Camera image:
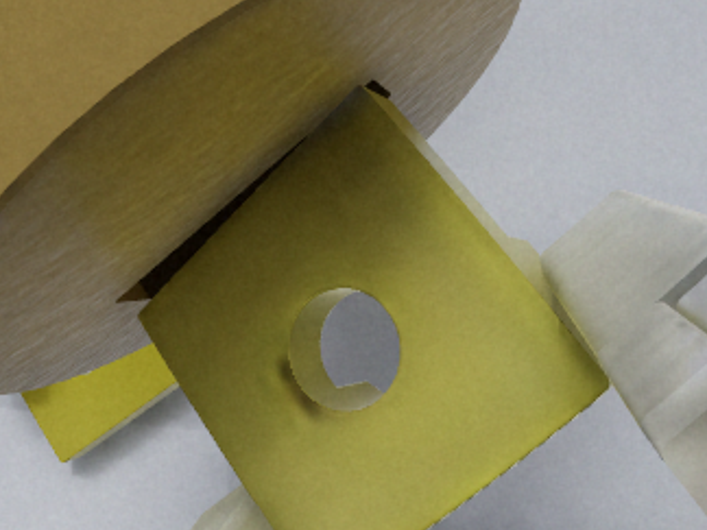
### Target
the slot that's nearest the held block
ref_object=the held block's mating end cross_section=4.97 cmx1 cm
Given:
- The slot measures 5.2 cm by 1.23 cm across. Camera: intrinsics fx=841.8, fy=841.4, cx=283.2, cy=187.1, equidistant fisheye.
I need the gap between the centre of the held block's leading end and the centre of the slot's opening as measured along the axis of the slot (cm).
0.3
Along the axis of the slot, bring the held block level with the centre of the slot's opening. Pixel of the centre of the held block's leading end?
[246, 196]
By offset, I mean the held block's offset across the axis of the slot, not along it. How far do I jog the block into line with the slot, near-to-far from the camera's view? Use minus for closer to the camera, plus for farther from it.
+3 mm
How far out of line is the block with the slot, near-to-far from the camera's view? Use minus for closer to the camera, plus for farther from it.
-3 mm
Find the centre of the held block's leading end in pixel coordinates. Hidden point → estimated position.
[257, 210]
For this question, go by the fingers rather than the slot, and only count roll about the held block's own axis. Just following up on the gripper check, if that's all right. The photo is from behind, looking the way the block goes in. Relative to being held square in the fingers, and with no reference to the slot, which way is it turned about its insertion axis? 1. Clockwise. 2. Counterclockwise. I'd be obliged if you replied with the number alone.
2
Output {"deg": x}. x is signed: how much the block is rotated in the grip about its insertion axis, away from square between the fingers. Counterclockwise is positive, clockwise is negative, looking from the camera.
{"deg": 8}
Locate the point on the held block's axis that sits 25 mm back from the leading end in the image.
[355, 345]
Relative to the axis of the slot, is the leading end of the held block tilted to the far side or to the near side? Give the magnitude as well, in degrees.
10° to the far side
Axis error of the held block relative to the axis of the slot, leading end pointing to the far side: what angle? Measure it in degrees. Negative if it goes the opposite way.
10
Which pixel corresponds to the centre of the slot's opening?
[251, 199]
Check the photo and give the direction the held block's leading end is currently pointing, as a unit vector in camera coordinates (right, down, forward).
[-0.55, -0.72, 0.42]
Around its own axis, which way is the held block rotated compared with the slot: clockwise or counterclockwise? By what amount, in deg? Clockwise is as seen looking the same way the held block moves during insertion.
7° counterclockwise
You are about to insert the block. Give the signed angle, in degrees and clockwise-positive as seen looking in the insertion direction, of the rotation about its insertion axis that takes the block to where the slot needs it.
+7°
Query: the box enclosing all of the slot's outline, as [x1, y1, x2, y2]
[113, 78, 392, 303]
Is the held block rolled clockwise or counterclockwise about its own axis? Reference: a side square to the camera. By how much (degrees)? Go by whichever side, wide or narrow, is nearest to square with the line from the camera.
23° counterclockwise
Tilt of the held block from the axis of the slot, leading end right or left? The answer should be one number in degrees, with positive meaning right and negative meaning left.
0
